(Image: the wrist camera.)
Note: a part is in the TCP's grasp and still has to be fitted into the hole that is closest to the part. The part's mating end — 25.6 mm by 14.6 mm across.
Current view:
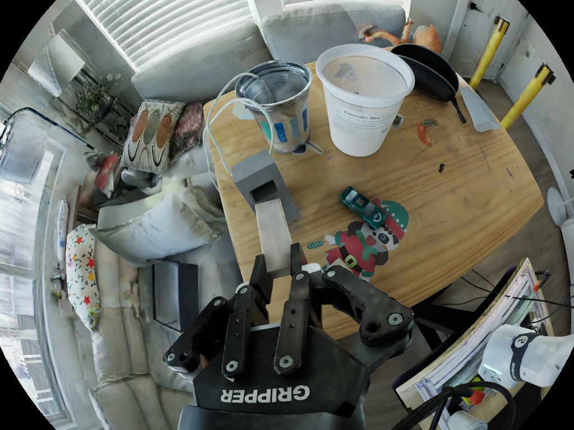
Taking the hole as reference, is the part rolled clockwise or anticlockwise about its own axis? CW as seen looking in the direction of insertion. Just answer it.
clockwise

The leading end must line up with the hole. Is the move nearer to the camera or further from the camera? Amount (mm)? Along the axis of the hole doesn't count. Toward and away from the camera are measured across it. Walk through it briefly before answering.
Leading end at [268, 206], hole at [263, 191]
Gap along the axis ≈ 9.3 mm
Pushed straight in, it lands at [266, 201]
Its miss has a component of 10.1 px further from the camera
Scale that way ≈ 0.81 px/mm
Offset = 10.1 / 0.81 = 12.5 mm
Answer: 12.5 mm nearer

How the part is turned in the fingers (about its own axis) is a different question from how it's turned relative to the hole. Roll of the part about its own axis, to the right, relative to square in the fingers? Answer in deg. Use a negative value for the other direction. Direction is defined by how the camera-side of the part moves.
11

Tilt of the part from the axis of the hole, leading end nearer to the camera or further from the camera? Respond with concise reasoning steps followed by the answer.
Leading end at [268, 206]
50 mm back along its center line: [277, 246]
If it were straight, that would be at [282, 240]
The difference has a component of 4.7 px further from the camera
At about 0.8 px/mm, that's 4.7 / 0.8 = 5.9 mm
Its rear end leans asin(5.9 / 50) = 7° that way, so its leading end points nearer to the camera
Answer: nearer

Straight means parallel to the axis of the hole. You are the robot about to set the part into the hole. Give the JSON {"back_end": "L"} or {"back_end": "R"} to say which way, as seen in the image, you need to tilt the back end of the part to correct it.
{"back_end": "R"}

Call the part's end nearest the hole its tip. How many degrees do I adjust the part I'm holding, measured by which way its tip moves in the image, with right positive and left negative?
-7°
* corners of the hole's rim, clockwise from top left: [248, 191], [272, 179], [278, 190], [255, 202]
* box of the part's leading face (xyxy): [254, 197, 282, 214]
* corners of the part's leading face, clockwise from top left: [254, 204], [279, 197], [282, 207], [258, 214]
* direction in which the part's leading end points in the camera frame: [-0.20, -0.72, 0.67]
